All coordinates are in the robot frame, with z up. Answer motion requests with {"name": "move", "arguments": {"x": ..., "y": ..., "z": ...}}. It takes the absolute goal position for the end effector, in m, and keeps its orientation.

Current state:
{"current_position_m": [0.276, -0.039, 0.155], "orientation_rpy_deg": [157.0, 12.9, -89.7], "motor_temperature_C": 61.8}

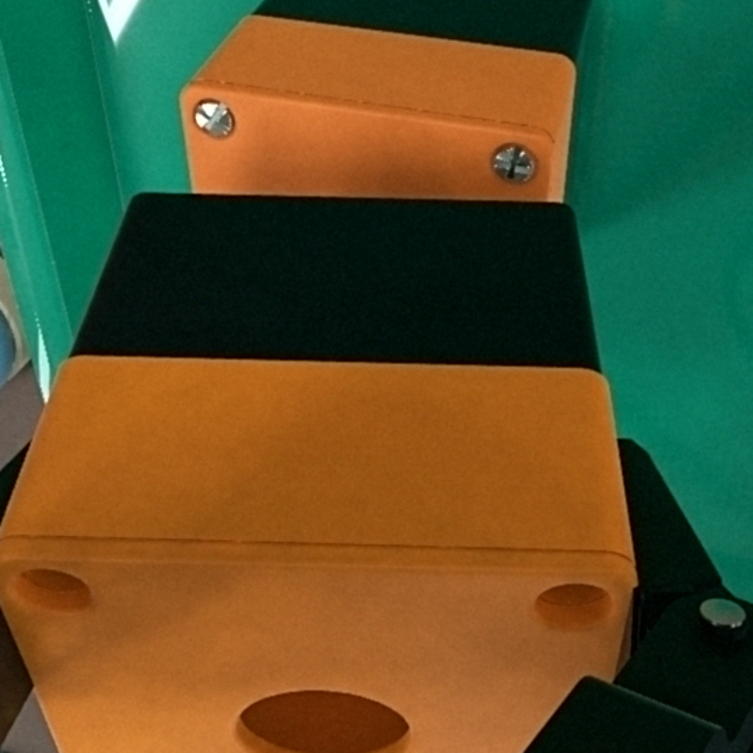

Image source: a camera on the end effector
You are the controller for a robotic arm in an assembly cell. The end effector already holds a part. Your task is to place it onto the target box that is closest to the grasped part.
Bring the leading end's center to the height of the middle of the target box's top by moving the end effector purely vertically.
{"name": "move", "arguments": {"x": 0.276, "y": -0.039, "z": 0.127}}

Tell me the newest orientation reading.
[157.0, 12.9, -89.7]
